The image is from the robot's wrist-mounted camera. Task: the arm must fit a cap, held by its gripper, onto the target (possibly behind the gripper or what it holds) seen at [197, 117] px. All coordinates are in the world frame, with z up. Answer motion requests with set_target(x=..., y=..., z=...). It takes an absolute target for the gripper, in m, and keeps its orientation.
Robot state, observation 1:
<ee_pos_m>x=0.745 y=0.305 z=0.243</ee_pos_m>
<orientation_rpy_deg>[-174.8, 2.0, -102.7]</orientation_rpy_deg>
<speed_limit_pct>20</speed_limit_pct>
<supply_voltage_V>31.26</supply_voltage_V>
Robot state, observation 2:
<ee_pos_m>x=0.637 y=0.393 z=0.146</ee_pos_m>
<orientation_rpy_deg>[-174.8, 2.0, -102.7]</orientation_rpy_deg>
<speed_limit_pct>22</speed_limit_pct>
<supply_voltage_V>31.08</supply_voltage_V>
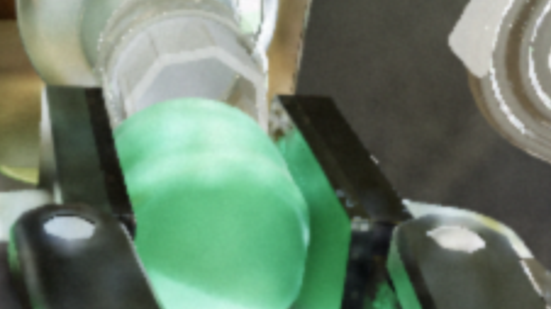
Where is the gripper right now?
x=0.637 y=0.393 z=0.146
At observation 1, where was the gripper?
x=0.745 y=0.305 z=0.243
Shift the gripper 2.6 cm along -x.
set_target(x=0.611, y=0.393, z=0.146)
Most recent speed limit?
22%
